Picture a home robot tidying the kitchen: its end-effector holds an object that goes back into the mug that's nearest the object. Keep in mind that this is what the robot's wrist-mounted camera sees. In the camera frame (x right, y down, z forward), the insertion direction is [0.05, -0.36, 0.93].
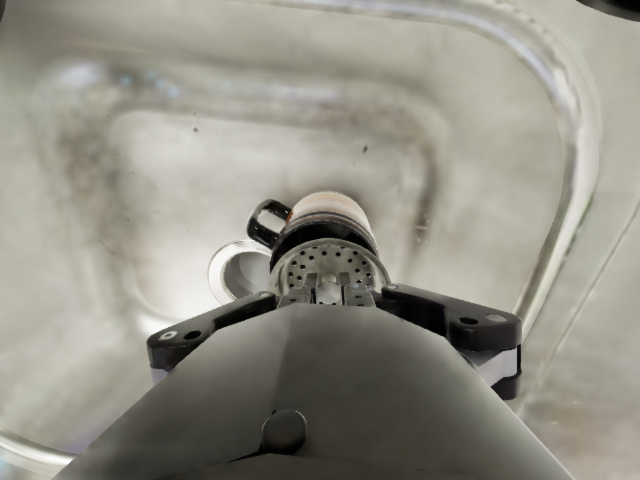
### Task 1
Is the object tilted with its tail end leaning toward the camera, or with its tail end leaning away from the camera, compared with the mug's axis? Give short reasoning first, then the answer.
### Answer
If it were straight, the object would be seen about 30° from end-on
It's seen about 32° from end-on
Its tail end leans 32 - 30 = 2° away from the camera, so its leading end points toward the camera
=> Away
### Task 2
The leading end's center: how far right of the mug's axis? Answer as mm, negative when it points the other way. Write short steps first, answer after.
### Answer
Leading end at [329, 279], mug at [324, 274]
Gap along the axis ≈ 6.5 mm
Pushed straight in, it lands at [329, 275]
Its miss has a component of 4.9 px right
Scale that way ≈ 1.31 px/mm
Offset = 4.9 / 1.31 = 3.7 mm
=> 3.7
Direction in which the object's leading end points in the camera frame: [0.05, -0.40, 0.92]
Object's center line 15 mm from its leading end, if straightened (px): [328, 290]
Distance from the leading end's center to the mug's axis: 3.8 mm
